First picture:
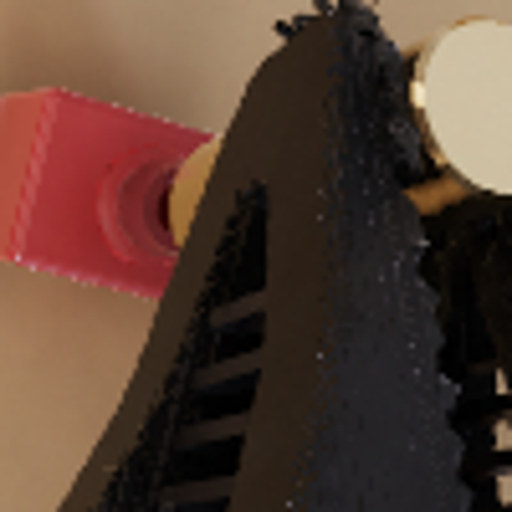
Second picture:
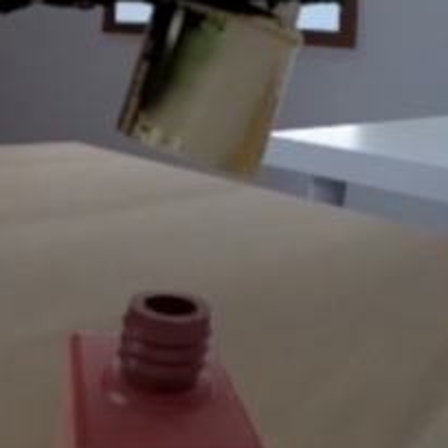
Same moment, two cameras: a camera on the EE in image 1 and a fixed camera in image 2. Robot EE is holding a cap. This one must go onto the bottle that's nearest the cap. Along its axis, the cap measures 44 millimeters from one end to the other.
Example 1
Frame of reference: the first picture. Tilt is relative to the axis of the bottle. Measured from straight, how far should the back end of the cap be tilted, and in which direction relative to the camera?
3°, toward the camera
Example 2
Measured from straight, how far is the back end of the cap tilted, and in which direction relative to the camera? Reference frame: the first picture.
3°, away from the camera
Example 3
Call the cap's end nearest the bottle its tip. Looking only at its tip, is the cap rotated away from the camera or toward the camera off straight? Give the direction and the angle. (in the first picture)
Toward the camera, 3°
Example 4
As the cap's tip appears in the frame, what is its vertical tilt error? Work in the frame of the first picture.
Tip tilted down
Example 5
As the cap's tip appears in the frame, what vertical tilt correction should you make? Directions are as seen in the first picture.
Tip tilted up
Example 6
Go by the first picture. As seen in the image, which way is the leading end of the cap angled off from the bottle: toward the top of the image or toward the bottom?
bottom
